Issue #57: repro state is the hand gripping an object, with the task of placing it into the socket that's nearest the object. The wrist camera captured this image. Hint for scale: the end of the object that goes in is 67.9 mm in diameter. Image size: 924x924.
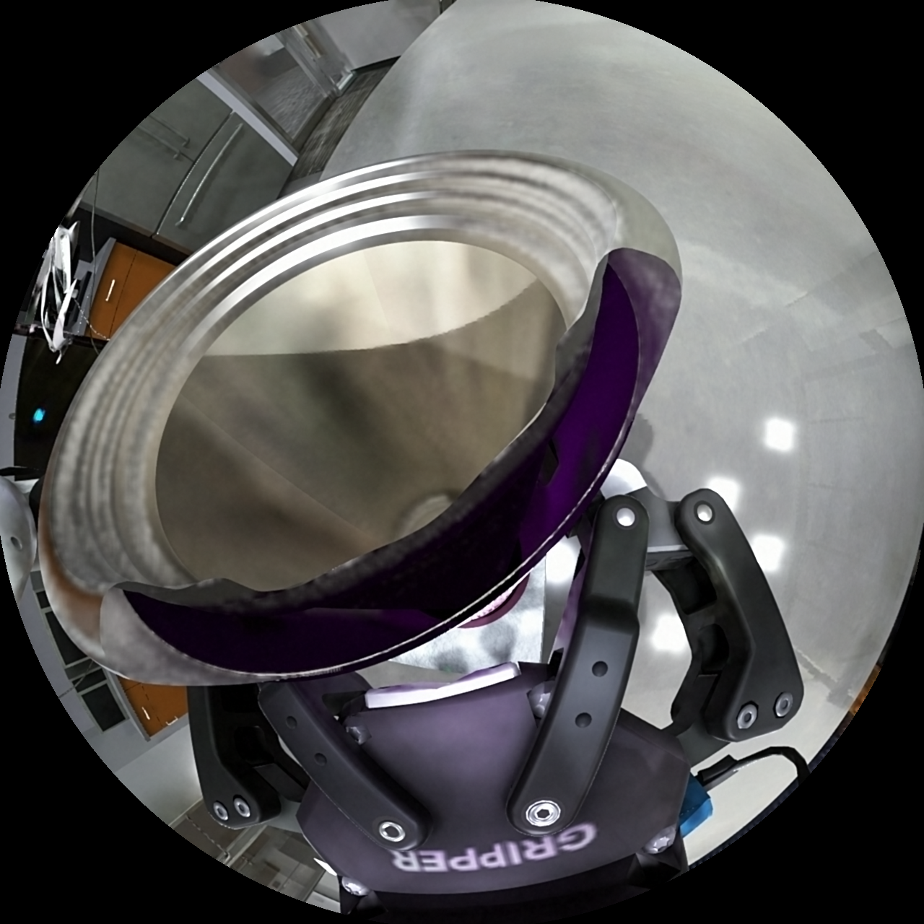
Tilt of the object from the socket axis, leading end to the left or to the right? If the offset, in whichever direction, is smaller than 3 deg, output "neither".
Left
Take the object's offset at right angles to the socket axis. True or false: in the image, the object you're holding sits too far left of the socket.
False
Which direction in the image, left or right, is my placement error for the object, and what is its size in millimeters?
Right, 3 mm
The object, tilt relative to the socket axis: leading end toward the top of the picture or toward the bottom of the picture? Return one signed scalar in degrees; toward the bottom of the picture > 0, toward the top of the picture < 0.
1
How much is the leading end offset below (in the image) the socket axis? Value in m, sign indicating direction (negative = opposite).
0.002
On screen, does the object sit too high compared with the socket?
No
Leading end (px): (456, 557)
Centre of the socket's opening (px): (464, 563)
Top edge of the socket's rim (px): (464, 508)
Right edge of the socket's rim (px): (523, 559)
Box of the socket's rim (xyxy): [410, 508, 523, 621]
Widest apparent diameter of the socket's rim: 115 px
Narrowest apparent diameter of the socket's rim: 110 px
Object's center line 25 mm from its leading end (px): (448, 546)
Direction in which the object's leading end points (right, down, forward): [0.13, 0.48, 0.87]
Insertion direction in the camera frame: [0.24, 0.45, 0.86]
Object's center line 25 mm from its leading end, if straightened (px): (442, 547)
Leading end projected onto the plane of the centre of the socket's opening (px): (468, 565)
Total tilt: 7 deg
